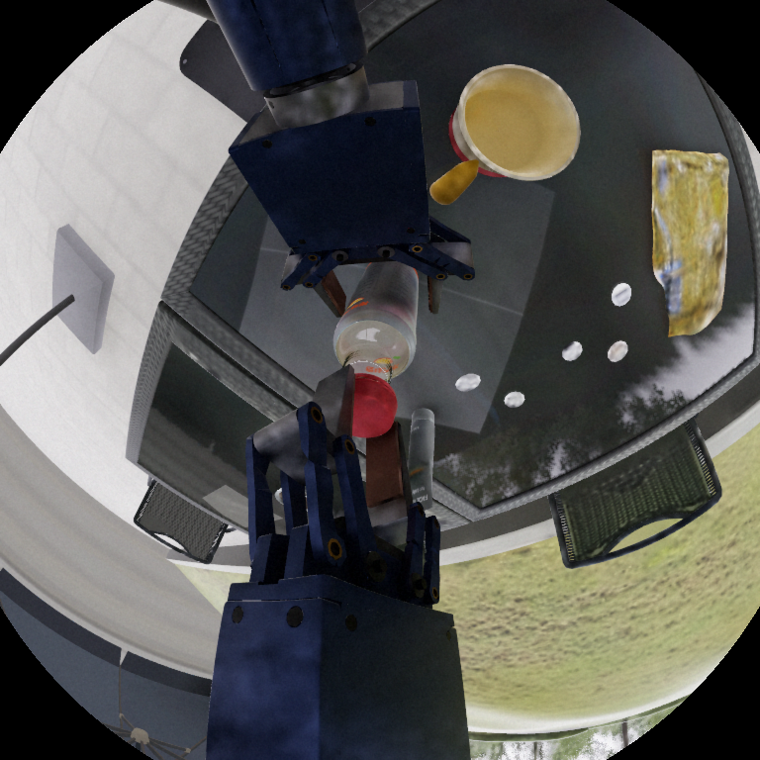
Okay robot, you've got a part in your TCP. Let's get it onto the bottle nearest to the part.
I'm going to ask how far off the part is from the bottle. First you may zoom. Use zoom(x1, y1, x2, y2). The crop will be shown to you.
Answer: zoom(310, 340, 410, 440)
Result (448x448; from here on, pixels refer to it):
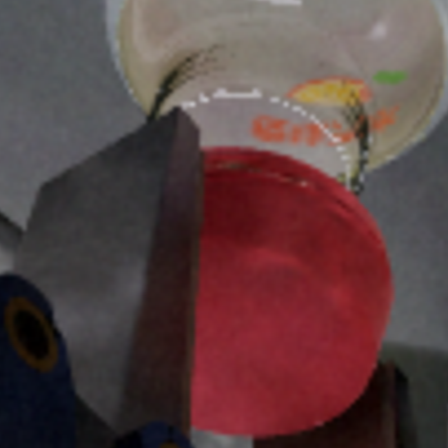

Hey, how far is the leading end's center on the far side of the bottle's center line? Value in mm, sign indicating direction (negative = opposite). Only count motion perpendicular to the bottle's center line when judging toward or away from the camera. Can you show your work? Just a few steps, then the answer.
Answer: Leading end at (248, 249), bottle at (249, 175)
Gap along the axis ≈ 11.5 mm
Pushed straight on, it lands at (261, 193)
Its miss has a component of 14.1 px farther from the camera
Scale that way ≈ 5.43 px/mm
Offset = 14.1 / 5.43 = 2.6 mm
Answer: 2.6

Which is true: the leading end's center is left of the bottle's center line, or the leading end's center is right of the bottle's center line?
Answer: right

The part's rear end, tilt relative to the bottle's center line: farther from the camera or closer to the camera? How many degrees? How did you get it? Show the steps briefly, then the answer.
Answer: If it were straight, the part would be seen about 44° from end-on
It's seen about 45° from end-on
Its rear end leans 45 - 44 = 1° farther from the camera, so its leading end points closer to the camera
Answer: farther, 1 degree

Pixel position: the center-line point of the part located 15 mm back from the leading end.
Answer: (229, 331)

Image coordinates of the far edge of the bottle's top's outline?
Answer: (231, 251)

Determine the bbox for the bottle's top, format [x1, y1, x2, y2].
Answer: [145, 88, 356, 254]

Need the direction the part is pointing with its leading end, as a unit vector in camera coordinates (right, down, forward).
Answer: [0.12, -0.65, 0.75]

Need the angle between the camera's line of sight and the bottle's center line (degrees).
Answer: 41 degrees

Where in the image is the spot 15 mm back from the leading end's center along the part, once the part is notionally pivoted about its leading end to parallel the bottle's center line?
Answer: (229, 330)

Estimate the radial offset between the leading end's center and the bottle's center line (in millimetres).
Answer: 3.4 mm
